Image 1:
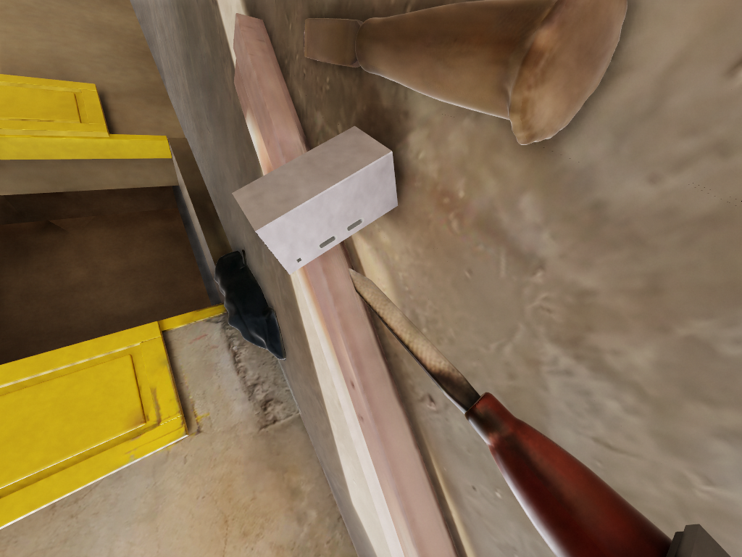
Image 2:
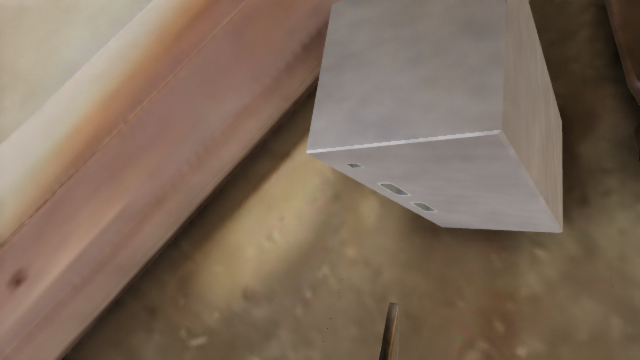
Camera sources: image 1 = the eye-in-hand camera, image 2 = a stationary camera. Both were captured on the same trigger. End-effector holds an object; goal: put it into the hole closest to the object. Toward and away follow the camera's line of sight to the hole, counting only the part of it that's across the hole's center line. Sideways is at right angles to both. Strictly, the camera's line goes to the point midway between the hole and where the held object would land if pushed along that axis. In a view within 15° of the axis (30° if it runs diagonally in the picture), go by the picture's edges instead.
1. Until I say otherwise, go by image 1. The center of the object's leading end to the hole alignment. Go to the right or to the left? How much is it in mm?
0.6 mm right
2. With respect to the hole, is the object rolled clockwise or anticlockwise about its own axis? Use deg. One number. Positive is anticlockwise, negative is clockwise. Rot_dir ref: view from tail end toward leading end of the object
-14
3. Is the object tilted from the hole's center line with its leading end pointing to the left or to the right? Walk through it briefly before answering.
Leading end at (349, 269)
50 mm back along its center line: (409, 335)
If it were straight, that would be at (404, 337)
The difference has a component of 4.7 px to the right
At about 2.13 px/mm, that's 4.7 / 2.13 = 2.2 mm
Its tail end leans asin(2.2 / 50) = 3° that way, so its leading end points to the left
Answer: left
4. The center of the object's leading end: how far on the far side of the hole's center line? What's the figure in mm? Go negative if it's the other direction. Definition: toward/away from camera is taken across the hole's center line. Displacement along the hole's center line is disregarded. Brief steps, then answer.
Image 1: leading end at (349, 269), hole at (327, 242)
Image 2: leading end at (394, 303), hole at (394, 189)
Let g be the gap along the axis, d the offset away from image 1's camera, and s the offset to the right in image 1
s ≈ -0.6 mm
In image 1 it looks 19.2 mm out along the axis: 0.74 g + 0.68 d = 19.2
In image 2 it looks 2.9 mm across the axis (right is positive): -0.79 d + 0.61 s = 2.9
Solving: g = 29.7 mm, d = -4.1 mm
Answer: -4.1
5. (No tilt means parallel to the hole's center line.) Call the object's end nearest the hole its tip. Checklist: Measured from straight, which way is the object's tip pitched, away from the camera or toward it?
The tip is pitched 3° toward the camera.
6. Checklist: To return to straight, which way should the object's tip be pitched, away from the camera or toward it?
The tip should be pitched 3° away from the camera.
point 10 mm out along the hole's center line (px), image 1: (335, 251)
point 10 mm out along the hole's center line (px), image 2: (390, 225)
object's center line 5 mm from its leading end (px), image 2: (391, 324)
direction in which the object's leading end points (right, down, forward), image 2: [0.16, -0.97, 0.18]
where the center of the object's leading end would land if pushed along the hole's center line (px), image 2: (406, 188)
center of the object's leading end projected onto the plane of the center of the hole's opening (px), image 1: (323, 239)
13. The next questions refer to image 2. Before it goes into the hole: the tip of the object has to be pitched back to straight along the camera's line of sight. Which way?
Away from the lens
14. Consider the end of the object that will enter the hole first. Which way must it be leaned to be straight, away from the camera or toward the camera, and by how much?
Away from the camera, 4°
